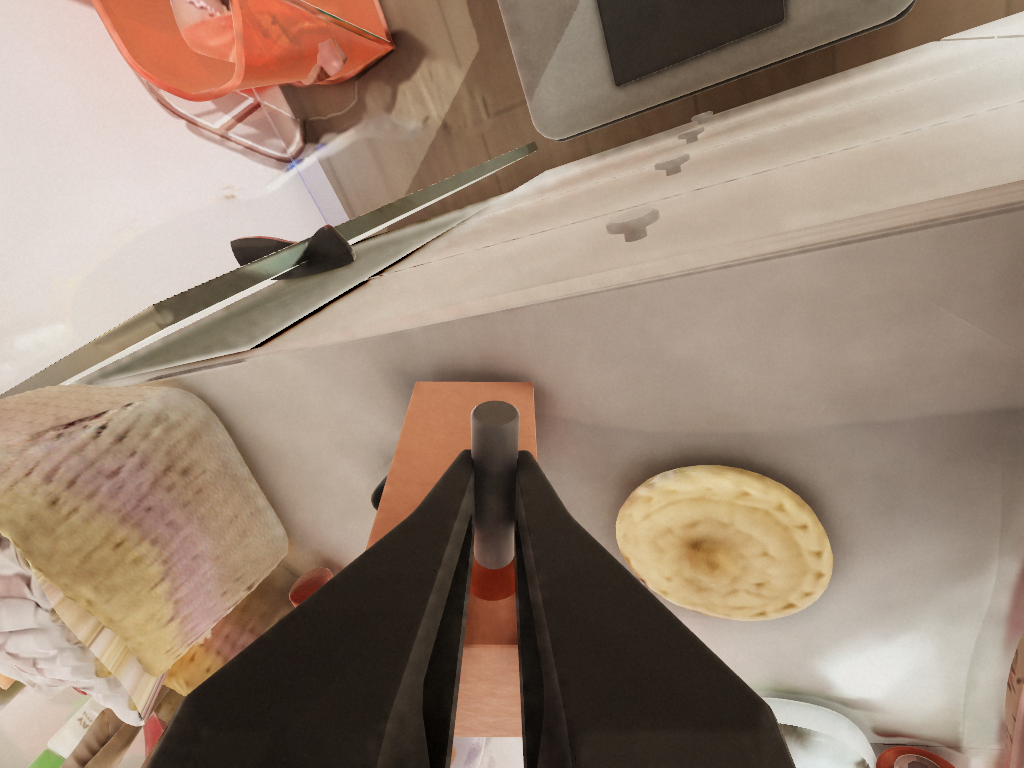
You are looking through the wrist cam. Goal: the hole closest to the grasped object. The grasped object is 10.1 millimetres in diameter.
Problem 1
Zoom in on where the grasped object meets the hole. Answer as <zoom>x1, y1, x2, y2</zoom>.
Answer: <zoom>340, 420, 580, 660</zoom>
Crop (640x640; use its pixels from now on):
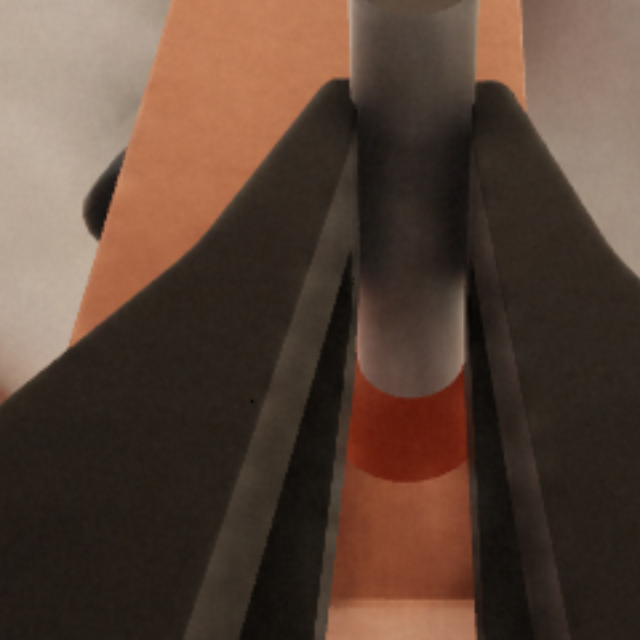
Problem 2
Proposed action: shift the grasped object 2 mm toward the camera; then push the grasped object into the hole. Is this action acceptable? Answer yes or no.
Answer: Yes. It's already straight, so go ahead.
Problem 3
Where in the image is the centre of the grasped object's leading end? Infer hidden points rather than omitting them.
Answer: [411, 363]
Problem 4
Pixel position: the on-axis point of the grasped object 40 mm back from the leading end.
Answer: [413, 26]
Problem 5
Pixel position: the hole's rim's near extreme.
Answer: [410, 482]
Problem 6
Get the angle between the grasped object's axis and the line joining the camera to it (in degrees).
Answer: 39°
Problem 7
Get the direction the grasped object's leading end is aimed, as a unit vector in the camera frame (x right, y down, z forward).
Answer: [-0.02, 0.85, 0.53]
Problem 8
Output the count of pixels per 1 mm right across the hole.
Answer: 10.5
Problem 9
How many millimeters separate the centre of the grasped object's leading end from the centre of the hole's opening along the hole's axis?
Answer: 4 mm
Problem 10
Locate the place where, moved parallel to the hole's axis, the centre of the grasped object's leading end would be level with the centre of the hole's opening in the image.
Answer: [411, 386]
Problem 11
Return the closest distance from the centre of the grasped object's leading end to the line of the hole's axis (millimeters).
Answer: 2 mm
